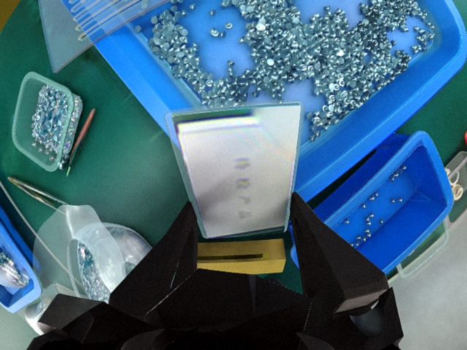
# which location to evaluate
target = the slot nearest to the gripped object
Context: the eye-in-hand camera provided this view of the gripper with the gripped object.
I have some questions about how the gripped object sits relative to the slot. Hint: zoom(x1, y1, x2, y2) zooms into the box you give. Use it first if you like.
zoom(140, 80, 360, 300)
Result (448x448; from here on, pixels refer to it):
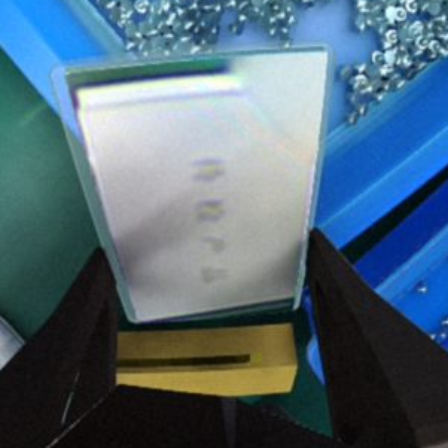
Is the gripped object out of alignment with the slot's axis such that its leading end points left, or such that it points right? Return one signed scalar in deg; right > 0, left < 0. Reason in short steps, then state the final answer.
Leading end at [213, 316]
50 mm back along its center line: [205, 221]
If it were straight, that would be at [205, 225]
The difference has a component of 1.5 px right
At about 3.76 px/mm, that's 1.5 / 3.76 = 0.4 mm
Its back end leans asin(0.4 / 50) = 0° that way
=> 0
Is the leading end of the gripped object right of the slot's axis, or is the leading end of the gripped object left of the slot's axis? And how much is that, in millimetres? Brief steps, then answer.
Leading end at [213, 316], slot at [173, 362]
Gap along the axis ≈ 28.0 mm
Pushed straight in, it lands at [216, 350]
Its miss has a component of 45.0 px right
Scale that way ≈ 2.54 px/mm
Offset = 45.0 / 2.54 = 17.7 mm
=> right, 17.7 mm
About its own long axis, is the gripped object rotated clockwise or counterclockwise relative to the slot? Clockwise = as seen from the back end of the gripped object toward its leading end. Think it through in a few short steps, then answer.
Across its leading end, its midline runs from [130, 321] to [296, 308]
Matched to the slot, that would run from [130, 319] to [297, 310]
So it's rolled about 2° counterclockwise
=> counterclockwise
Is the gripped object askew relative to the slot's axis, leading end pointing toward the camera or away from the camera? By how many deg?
toward, 1 deg
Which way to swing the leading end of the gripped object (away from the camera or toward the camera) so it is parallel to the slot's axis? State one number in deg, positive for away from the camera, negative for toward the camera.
1
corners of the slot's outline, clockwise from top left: [99, 359], [249, 354], [250, 362], [98, 367]
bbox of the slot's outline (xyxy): [98, 354, 250, 367]
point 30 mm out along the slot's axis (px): [163, 327]
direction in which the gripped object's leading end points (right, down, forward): [0.08, 0.70, 0.71]
